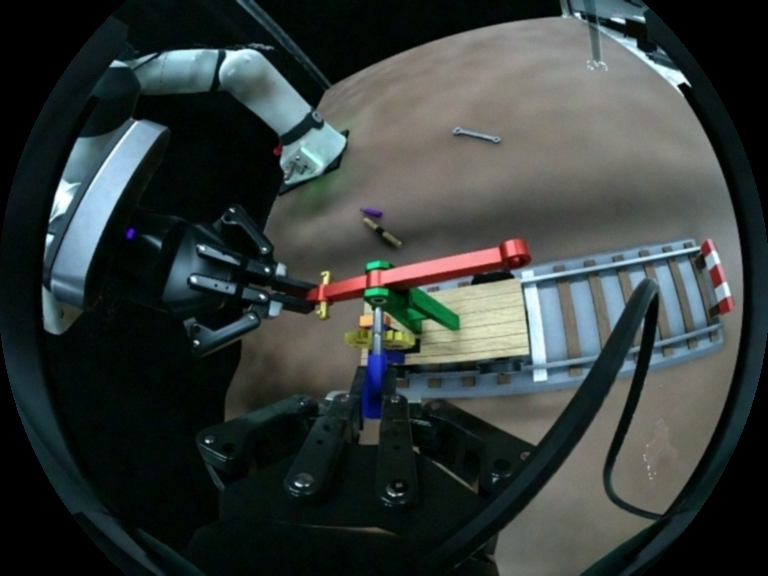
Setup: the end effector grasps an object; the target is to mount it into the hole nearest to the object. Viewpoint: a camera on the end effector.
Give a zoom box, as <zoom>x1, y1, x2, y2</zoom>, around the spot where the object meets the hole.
<zoom>320, 250, 420, 350</zoom>
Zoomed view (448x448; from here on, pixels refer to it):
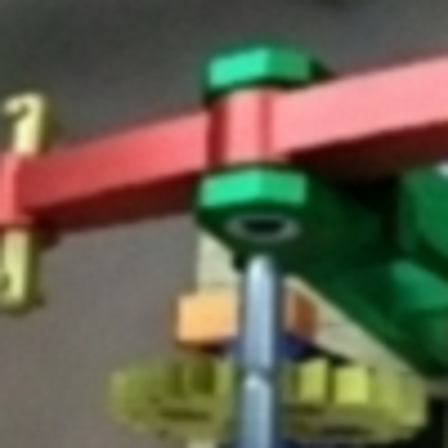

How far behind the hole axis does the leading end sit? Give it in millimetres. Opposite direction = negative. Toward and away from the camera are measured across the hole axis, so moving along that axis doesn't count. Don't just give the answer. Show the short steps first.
Leading end at (263, 260), hole at (263, 227)
Gap along the axis ≈ 8.3 mm
Pushed straight in, it lands at (265, 208)
Its miss has a component of 19.1 px toward the viewer
Scale that way ≈ 2.24 px/mm
Offset = 19.1 / 2.24 = 8.5 mm
Answer: -8.5

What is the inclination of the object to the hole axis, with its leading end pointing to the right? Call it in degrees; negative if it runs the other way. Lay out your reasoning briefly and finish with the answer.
Leading end at (263, 260)
20 mm back along its center line: (259, 394)
If it were straight, that would be at (257, 393)
The difference has a component of 1.9 px to the right
At about 6.99 px/mm, that's 1.9 / 6.99 = 0.3 mm
Its back end leans asin(0.3 / 20) = 1° that way, so its leading end points to the left
Answer: -1

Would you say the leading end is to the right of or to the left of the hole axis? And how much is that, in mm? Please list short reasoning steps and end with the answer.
Leading end at (263, 260), hole at (263, 227)
Gap along the axis ≈ 8.3 mm
Pushed straight in, it lands at (265, 208)
Its miss has a component of 1.3 px to the right
Scale that way ≈ 6.51 px/mm
Offset = 1.3 / 6.51 = 0.2 mm
Answer: right, 0.2 mm
